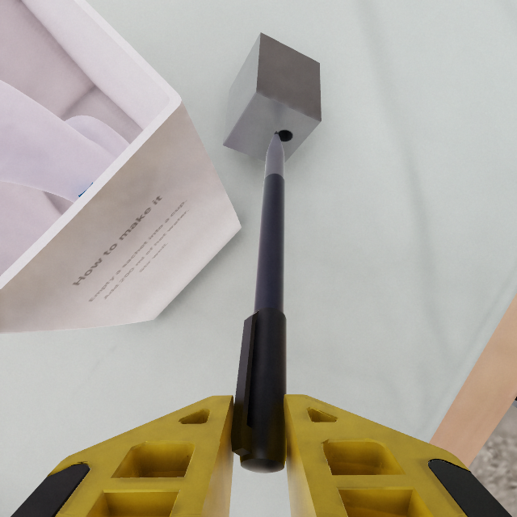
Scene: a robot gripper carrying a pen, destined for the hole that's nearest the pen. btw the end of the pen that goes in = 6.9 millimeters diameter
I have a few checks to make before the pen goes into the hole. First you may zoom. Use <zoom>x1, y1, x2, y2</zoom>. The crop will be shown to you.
<zoom>210, 80, 330, 200</zoom>
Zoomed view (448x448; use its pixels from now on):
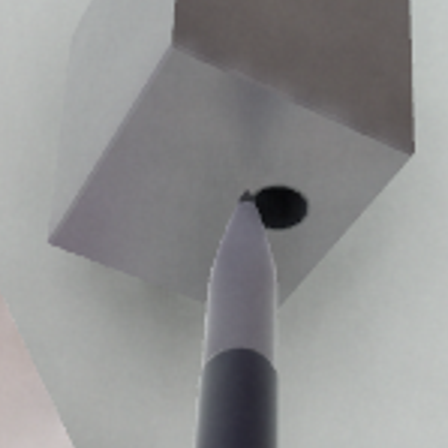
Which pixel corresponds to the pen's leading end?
(247, 192)
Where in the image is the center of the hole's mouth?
(277, 208)
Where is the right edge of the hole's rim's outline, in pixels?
(307, 208)
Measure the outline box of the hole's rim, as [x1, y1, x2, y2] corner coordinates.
[249, 186, 307, 228]
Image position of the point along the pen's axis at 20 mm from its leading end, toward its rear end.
(242, 275)
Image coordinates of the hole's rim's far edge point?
(277, 229)
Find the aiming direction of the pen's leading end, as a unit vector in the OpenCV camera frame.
[0.06, -0.71, 0.70]
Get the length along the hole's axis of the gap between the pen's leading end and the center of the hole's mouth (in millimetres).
2.9
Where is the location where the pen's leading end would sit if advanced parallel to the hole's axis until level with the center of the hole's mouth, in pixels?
(247, 175)
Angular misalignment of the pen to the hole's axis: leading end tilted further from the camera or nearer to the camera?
further
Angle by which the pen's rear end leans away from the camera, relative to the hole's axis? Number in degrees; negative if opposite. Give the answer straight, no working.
-17.5
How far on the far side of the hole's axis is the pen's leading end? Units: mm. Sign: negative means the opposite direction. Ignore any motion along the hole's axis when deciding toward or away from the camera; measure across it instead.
-5.6
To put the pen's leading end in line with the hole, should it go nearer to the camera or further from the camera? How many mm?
5.6 mm further
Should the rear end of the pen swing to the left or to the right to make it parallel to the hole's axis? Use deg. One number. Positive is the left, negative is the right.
0.0
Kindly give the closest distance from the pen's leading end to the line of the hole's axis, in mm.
7.0
